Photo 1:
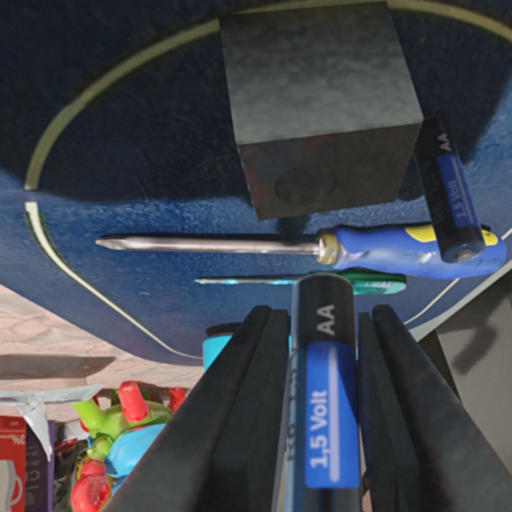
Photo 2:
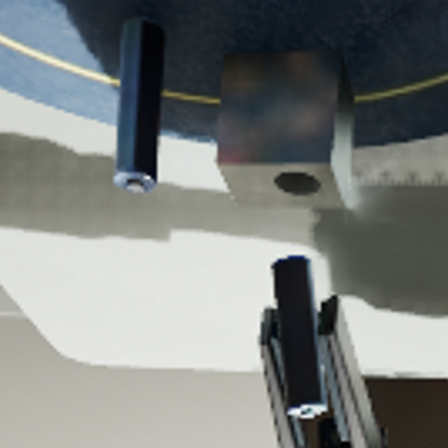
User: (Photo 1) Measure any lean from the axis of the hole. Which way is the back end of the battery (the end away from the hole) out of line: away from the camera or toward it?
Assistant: Toward it
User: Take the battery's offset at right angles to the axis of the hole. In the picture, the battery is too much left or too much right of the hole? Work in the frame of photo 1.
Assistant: Too much left
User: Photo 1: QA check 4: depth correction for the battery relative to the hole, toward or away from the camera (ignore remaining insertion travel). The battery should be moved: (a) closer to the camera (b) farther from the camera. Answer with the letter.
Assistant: a
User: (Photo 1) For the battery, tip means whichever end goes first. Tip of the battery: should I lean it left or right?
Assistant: Left.
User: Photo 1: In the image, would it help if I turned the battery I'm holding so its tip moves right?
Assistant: No
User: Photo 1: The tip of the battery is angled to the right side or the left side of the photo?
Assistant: It is angled to the right side.
